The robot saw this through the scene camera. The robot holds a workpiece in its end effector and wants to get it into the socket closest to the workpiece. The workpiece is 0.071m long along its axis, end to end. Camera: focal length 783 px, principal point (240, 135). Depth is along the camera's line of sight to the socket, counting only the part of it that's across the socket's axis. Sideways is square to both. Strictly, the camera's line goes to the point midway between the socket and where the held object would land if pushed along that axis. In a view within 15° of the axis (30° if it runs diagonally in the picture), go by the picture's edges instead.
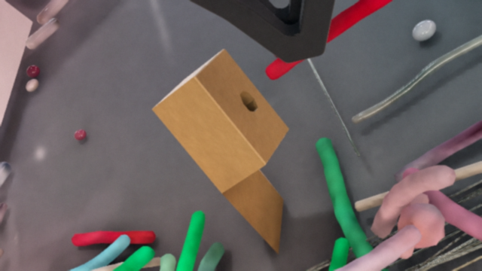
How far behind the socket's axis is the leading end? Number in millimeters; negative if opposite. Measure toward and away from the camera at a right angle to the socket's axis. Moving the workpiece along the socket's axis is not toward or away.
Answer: -2.8

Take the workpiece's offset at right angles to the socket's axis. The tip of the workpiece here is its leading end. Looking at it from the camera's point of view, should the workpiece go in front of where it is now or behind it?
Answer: behind

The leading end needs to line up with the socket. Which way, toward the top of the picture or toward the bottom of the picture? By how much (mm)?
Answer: down, 3.8 mm

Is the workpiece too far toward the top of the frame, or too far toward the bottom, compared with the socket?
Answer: Too far toward the top

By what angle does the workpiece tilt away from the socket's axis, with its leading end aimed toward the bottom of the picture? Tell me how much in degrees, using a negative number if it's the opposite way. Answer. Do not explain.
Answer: -2

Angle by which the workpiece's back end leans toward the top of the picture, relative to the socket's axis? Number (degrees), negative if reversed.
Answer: -2
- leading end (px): (268, 75)
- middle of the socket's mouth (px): (249, 101)
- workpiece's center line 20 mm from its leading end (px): (311, 46)
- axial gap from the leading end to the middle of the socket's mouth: 14.4 mm
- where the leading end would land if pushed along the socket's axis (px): (240, 95)
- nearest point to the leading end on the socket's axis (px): (277, 81)
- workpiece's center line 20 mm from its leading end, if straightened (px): (309, 45)
